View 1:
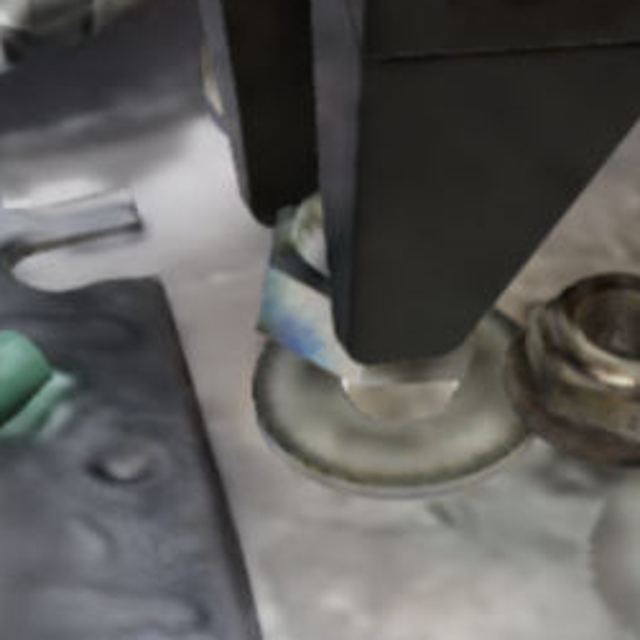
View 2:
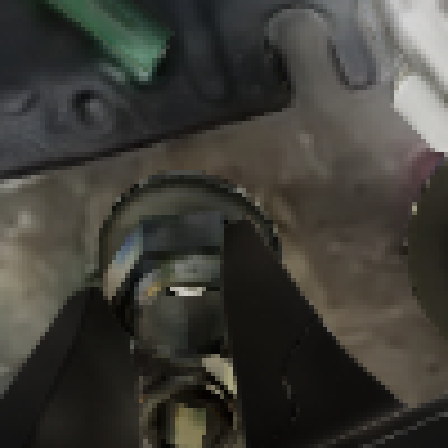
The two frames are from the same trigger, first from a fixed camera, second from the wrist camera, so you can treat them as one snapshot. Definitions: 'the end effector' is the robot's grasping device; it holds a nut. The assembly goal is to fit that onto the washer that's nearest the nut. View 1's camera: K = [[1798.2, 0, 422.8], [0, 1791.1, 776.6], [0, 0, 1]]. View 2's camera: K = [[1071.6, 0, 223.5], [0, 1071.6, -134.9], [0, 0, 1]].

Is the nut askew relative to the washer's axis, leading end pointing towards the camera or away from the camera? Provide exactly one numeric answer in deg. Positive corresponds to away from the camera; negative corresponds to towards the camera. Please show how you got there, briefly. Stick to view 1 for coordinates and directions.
If it were straight, the nut would be seen about 50° from end-on
It's seen about 62° from end-on
Its rear end leans 62 - 50 = 12° away from the camera, so its leading end points towards the camera
=> -12
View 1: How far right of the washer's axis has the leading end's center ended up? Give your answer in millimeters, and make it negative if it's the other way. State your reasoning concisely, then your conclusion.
Leading end at (363, 325), washer at (400, 379)
Gap along the axis ≈ 6.3 mm
Pushed straight on, it lands at (365, 376)
Its miss has a component of 34.7 px left
Scale that way ≈ 10.17 px/mm
Offset = 34.7 / 10.17 = 3.4 mm
=> -3.4
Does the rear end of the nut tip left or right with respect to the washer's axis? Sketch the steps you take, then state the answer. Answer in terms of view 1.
Leading end at (363, 325)
10 mm back along its center line: (388, 230)
If it were straight, that would be at (359, 239)
The difference has a component of 29.2 px right
At about 10.93 px/mm, that's 29.2 / 10.93 = 2.7 mm
Its rear end leans asin(2.7 / 10) = 16° that way, so its leading end points left
=> Right
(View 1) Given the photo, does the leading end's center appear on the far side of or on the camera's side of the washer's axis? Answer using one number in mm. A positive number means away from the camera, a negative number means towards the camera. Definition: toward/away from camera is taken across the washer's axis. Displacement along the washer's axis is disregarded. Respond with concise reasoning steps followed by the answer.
View 1: leading end at (363, 325), washer at (400, 379)
View 2: leading end at (183, 265), washer at (188, 264)
Let g be the gap along the axis, d the offset away from view 1's camera, and s the offset to the right in view 1
s ≈ -3.4 mm
In view 1 it looks 5.1 mm out along the axis: 0.74 g + 0.67 d + 0.01 s = 5.1
In view 2 it looks -0.6 mm across the axis (right is positive): 0.94 d + 0.35 s = -0.6
Solving: g = 6.4 mm, d = 0.6 mm
=> +0.6
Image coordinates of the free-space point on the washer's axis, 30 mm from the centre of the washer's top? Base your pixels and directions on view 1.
(393, 110)
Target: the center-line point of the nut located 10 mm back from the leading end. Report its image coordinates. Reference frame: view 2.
(188, 320)
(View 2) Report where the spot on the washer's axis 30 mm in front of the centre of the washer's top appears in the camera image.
(150, 392)
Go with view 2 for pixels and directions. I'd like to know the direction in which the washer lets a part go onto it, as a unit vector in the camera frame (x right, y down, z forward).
[0.13, -0.18, 0.98]
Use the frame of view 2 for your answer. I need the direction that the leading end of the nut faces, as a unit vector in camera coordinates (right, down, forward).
[-0.10, -0.42, 0.90]
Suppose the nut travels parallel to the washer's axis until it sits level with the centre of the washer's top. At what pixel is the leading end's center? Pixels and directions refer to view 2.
(190, 243)
